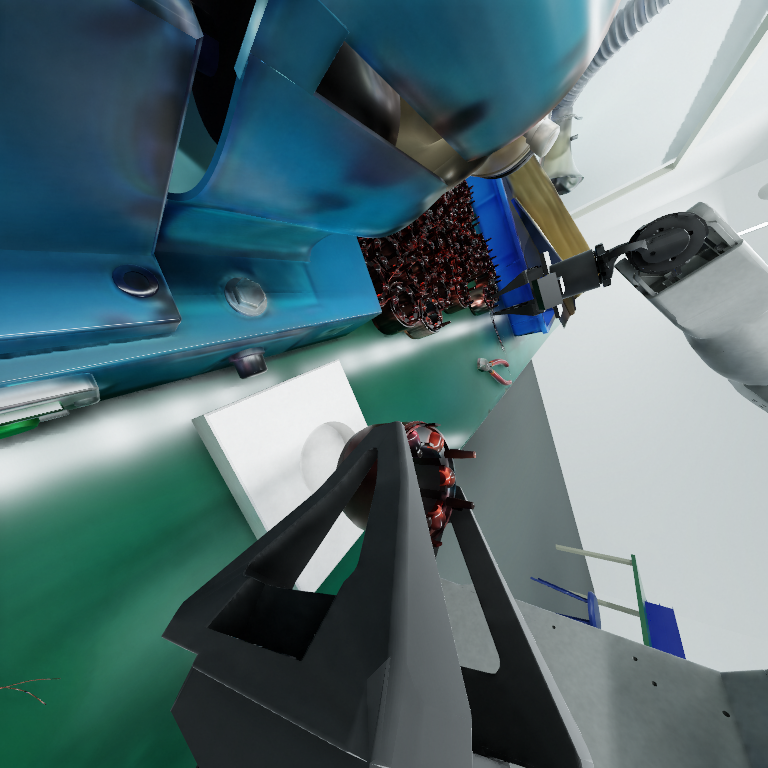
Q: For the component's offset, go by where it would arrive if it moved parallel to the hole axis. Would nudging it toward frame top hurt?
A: No
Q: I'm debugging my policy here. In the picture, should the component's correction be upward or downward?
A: Upward
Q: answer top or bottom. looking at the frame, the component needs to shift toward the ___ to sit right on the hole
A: top
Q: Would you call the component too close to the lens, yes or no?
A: Yes
